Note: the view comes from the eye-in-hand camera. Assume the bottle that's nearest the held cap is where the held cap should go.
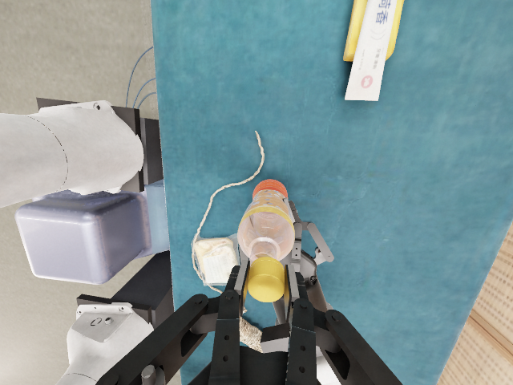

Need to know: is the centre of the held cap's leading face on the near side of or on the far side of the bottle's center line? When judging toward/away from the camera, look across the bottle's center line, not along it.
Far side
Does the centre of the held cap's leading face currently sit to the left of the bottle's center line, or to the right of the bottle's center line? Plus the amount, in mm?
Right, 4 mm
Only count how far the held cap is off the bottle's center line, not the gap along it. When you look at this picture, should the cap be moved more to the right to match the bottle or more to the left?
left
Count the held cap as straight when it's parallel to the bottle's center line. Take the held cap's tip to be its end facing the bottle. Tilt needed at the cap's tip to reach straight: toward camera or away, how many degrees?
Away, 5°
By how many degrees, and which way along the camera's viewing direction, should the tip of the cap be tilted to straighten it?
5° away from the camera
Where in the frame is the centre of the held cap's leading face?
(266, 270)
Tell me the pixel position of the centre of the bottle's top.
(262, 264)
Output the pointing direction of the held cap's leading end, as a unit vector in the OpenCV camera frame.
[0.10, -0.36, 0.93]
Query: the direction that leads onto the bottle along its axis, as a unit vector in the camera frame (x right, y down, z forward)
[0.09, -0.28, 0.96]
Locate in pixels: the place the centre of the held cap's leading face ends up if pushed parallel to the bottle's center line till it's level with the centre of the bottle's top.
(267, 268)
